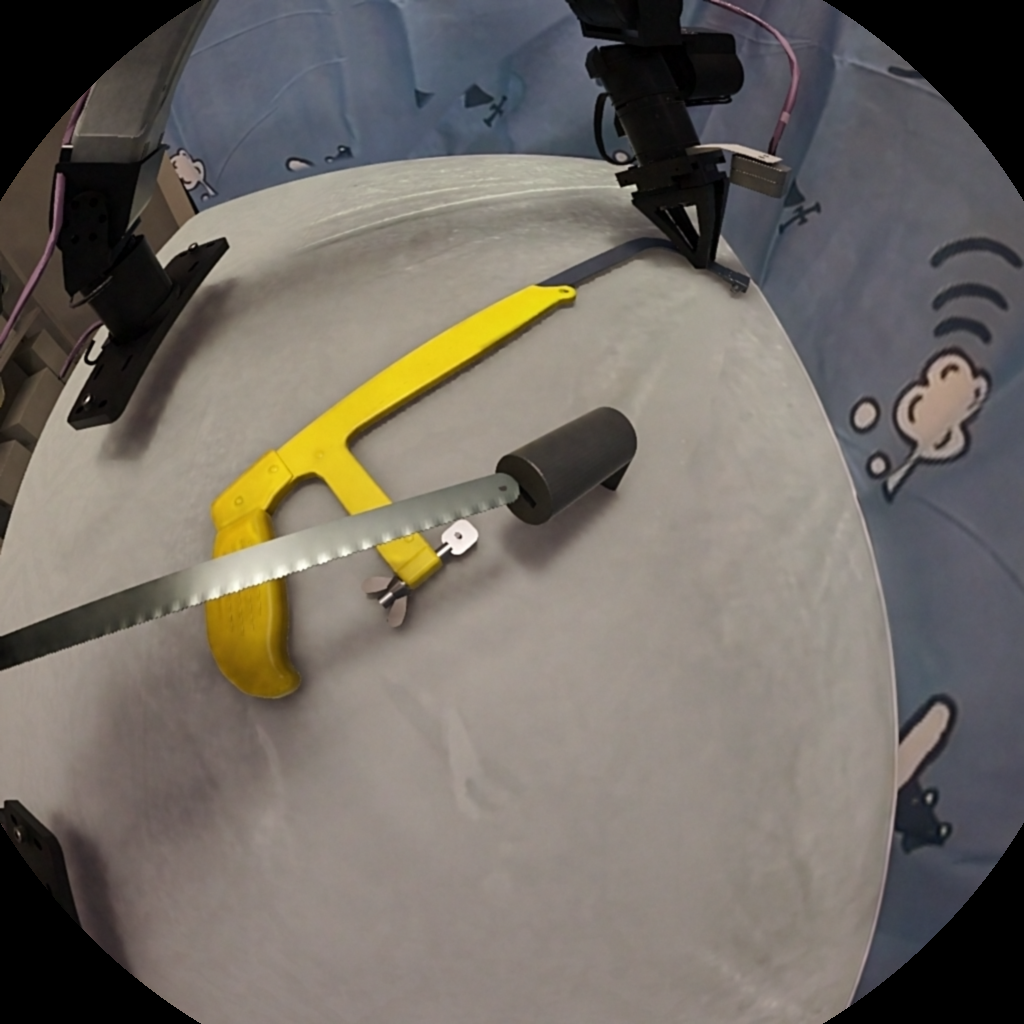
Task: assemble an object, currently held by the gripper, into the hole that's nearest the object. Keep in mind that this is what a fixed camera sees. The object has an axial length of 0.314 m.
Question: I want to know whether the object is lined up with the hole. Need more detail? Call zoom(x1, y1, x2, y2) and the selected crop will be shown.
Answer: zoom(430, 410, 590, 570)
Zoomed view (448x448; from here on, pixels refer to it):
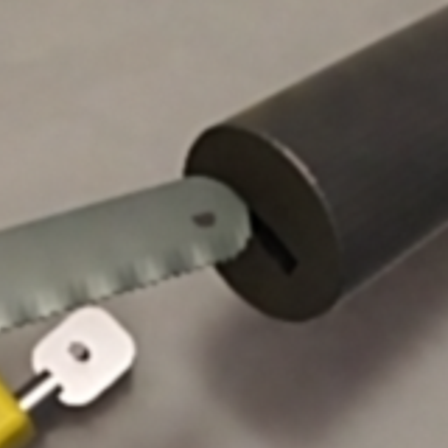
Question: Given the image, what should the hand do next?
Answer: Swing the object's tail end 13 degrees down in the image and 5 degrees toward the camera, pivoting on its leading end. Move the object 2.8 mm down in the image and 7.6 mm away from the camera. Then guide it straight in.
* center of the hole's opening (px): [257, 227]
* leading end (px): [245, 207]
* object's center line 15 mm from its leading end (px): [134, 240]
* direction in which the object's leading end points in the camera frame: [0.84, -0.28, 0.46]
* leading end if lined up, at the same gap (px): [227, 245]
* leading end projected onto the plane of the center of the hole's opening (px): [276, 188]
